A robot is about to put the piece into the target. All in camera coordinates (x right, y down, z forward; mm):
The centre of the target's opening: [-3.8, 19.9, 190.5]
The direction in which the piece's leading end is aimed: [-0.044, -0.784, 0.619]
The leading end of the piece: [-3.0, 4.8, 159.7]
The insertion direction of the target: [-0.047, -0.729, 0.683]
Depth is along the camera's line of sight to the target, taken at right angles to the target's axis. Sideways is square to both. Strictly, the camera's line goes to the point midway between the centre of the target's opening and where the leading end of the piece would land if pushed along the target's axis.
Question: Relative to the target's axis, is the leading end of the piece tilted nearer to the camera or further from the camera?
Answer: nearer
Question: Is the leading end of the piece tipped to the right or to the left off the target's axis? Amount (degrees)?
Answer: 0°
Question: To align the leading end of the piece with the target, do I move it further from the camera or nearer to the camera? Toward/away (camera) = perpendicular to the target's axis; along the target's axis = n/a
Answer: further
